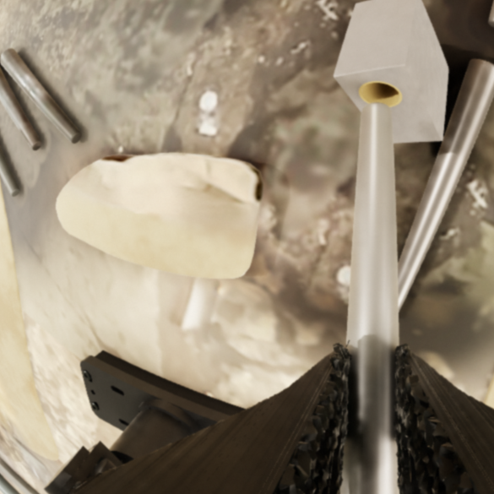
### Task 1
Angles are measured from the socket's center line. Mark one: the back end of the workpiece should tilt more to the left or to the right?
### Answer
left
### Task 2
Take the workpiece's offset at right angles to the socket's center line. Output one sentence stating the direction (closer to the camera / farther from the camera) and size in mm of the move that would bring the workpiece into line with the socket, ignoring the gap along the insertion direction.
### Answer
Move it 3.5 mm farther from the camera.
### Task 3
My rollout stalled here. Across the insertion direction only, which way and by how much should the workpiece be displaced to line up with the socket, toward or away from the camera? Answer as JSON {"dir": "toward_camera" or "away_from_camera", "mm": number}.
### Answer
{"dir": "away_from_camera", "mm": 3.5}
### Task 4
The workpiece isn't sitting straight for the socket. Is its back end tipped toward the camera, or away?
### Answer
Toward
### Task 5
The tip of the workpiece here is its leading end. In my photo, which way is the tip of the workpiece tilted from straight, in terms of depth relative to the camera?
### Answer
Away from the camera
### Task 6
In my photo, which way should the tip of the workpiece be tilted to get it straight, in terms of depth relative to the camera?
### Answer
Toward the camera
